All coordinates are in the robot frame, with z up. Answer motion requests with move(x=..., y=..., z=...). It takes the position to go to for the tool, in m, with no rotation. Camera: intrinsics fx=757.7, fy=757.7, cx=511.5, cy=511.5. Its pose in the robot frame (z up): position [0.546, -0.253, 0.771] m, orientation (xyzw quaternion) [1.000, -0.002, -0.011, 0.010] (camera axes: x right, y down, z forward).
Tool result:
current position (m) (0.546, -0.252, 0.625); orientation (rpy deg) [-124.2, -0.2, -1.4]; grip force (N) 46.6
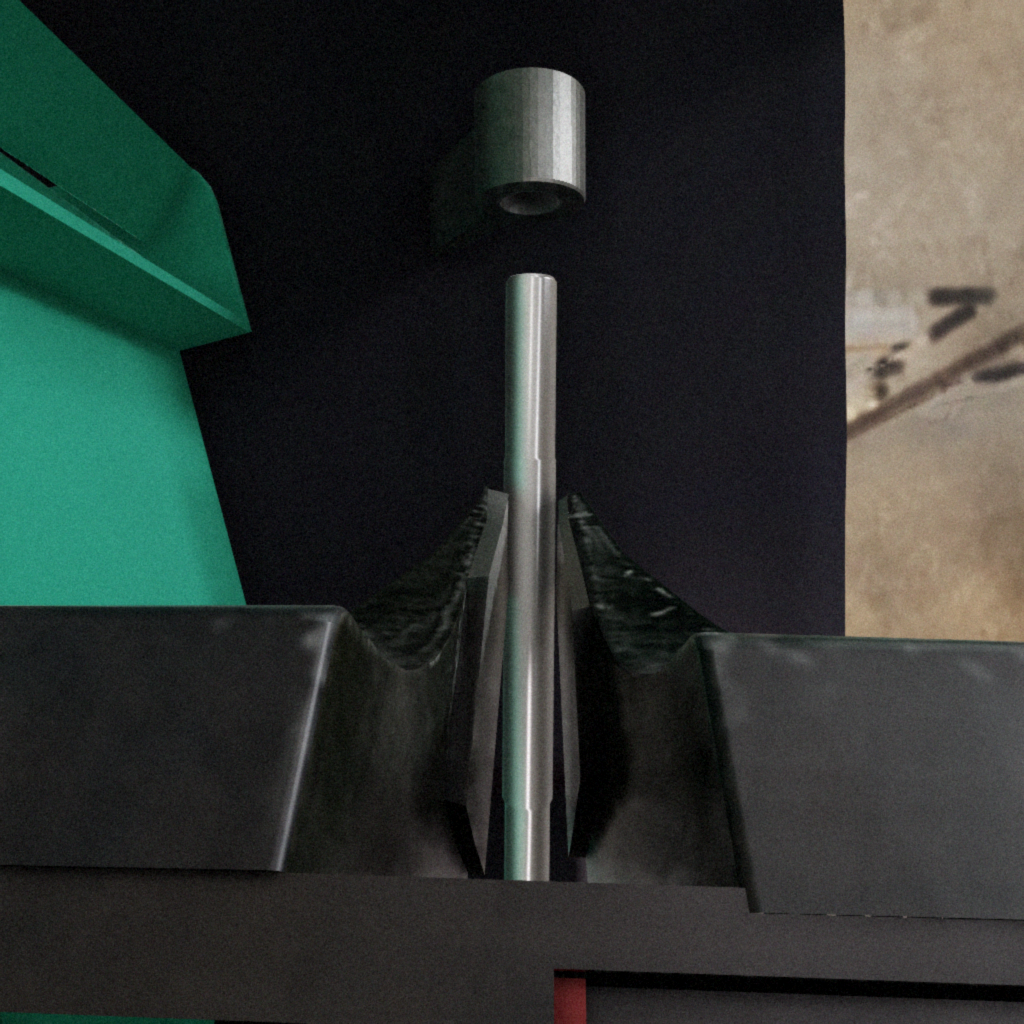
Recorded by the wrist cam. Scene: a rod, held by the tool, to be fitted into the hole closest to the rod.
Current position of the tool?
(0.546, -0.252, 0.625)

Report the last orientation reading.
[-124.2, -0.2, -1.4]
